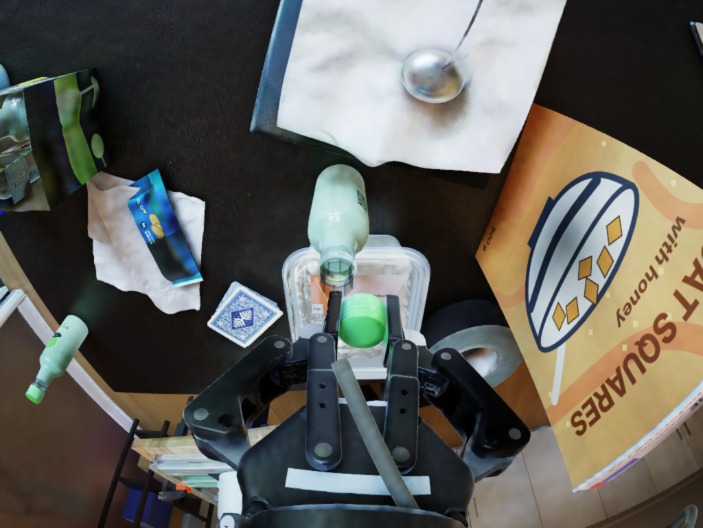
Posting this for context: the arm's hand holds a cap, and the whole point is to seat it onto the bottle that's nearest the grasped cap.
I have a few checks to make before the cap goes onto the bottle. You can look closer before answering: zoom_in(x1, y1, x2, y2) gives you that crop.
zoom_in(290, 220, 420, 350)
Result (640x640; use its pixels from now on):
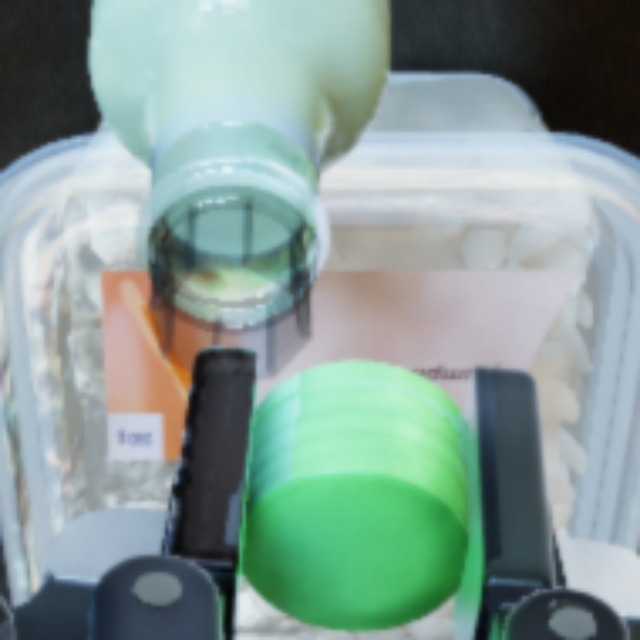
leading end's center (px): x=359, y=444
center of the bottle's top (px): x=231, y=323
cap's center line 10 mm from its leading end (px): x=356, y=506
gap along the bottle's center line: 0.0219 m
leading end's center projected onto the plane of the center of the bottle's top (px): x=352, y=325
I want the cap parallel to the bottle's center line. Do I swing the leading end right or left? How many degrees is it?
4 degrees left
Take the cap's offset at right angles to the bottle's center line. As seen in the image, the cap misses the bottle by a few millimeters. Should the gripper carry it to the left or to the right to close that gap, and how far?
To the left, 15.1 mm
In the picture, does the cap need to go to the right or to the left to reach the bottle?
It needs to go to the left.
